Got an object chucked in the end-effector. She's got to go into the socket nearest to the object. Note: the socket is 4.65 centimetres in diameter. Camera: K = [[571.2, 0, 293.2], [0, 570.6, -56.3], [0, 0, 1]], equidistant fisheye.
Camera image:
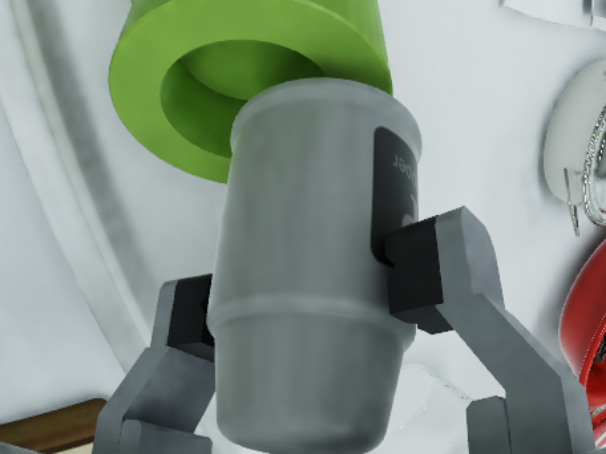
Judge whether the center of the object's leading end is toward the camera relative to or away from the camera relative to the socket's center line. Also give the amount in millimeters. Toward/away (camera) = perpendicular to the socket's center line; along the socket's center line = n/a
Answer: toward, 1.6 mm

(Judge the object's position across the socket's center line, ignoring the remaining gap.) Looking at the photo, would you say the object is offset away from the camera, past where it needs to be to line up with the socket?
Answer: No

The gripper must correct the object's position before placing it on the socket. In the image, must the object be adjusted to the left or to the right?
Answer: To the left

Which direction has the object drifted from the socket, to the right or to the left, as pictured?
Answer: It has drifted to the right.

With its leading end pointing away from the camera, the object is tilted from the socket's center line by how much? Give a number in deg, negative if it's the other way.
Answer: 1

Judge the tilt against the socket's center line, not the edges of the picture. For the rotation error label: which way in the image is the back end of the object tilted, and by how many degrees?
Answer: Left, 5°

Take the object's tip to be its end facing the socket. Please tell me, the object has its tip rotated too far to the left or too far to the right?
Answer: Too far to the right.
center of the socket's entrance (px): (248, 107)
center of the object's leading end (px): (326, 144)
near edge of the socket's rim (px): (246, 39)
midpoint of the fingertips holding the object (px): (314, 258)
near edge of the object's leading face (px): (333, 75)
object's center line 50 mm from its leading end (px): (310, 337)
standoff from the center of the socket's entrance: 13.1 mm
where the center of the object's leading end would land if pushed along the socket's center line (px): (324, 105)
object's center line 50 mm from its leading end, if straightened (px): (332, 340)
